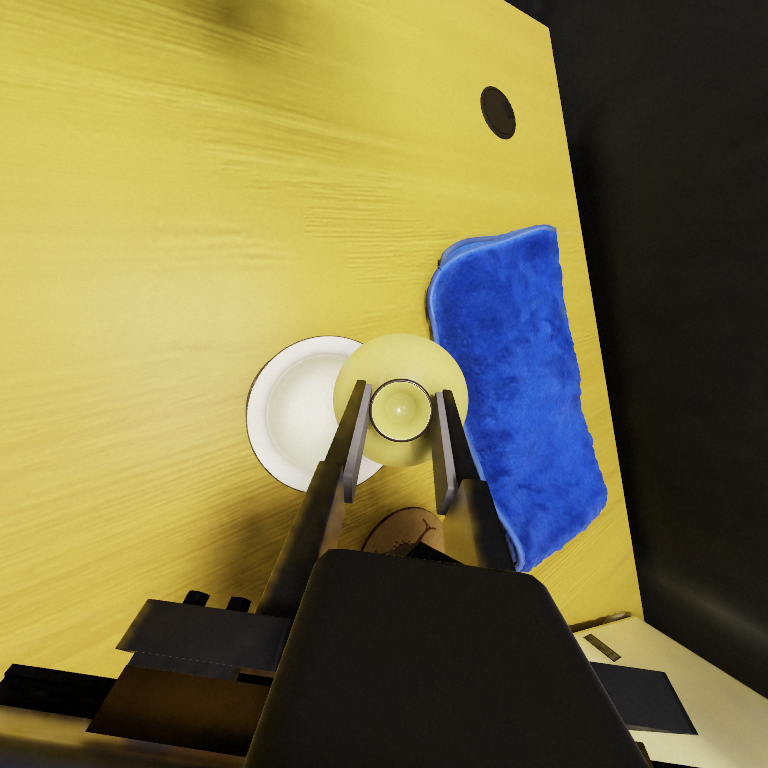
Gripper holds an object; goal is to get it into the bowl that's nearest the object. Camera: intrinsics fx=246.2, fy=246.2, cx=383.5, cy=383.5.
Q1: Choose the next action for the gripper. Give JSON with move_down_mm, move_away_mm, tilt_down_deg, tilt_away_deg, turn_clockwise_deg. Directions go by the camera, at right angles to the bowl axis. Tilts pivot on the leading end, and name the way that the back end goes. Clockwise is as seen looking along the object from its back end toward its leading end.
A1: {"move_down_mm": 12.8, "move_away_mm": -30.0, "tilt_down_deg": -10, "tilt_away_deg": 26, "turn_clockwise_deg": 0}
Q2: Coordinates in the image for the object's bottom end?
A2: (399, 401)
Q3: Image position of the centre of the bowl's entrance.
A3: (335, 413)
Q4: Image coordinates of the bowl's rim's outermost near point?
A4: (252, 402)
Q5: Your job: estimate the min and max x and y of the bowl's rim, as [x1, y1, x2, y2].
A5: [251, 340, 401, 490]
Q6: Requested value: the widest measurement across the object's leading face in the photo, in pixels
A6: 134 px
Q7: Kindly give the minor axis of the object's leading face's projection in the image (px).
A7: 132 px
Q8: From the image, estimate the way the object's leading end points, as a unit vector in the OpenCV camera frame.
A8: [0.05, -0.07, 1.00]
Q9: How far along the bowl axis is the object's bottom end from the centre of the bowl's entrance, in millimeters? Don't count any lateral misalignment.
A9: Can't tell exactly from nearly end-on: roughly 6 to 21 mm. A side view would settle it.
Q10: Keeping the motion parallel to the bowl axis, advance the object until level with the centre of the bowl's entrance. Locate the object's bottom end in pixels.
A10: (385, 400)
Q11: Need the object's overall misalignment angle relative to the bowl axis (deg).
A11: 28.1°
